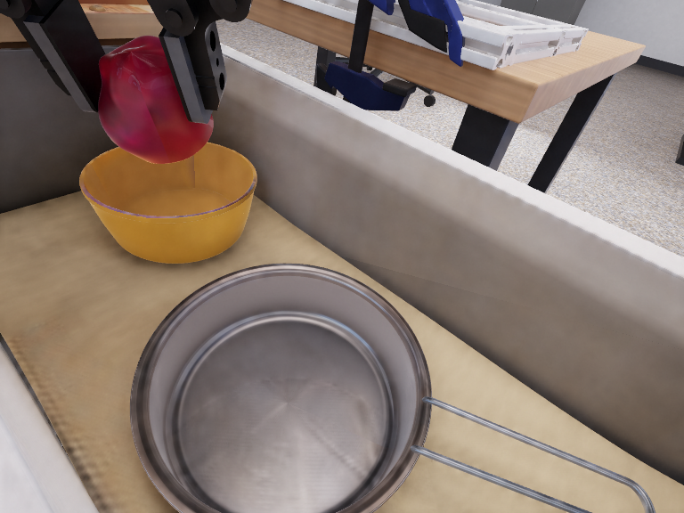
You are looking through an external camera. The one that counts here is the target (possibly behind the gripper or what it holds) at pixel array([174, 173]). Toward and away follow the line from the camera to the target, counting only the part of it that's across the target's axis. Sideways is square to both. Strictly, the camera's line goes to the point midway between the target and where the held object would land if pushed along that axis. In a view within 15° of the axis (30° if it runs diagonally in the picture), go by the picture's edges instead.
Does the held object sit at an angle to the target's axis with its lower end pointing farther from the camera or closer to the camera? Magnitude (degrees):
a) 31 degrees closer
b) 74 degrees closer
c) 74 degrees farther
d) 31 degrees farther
d
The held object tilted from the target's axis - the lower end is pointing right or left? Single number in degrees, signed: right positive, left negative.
9
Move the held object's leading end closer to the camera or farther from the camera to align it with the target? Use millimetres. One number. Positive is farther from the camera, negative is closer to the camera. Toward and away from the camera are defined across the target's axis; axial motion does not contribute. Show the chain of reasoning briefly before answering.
Lower end at (165, 124), target at (174, 173)
Gap along the axis ≈ 26.0 mm
Pushed straight in, it lands at (172, 174)
Its miss has a component of 0.8 px closer to the camera
Scale that way ≈ 0.98 px/mm
Offset = 0.8 / 0.98 = 0.8 mm
Answer: 0.8
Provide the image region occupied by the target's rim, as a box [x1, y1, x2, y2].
[84, 140, 252, 217]
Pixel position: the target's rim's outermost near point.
(180, 217)
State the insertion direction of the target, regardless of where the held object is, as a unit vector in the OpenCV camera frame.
[-0.16, 0.75, 0.64]
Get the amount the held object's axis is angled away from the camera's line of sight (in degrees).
37
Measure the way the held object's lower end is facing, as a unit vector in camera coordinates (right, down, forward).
[-0.19, 0.29, 0.94]
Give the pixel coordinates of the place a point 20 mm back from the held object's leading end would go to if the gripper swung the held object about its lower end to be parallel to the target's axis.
(159, 79)
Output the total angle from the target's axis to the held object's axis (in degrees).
32
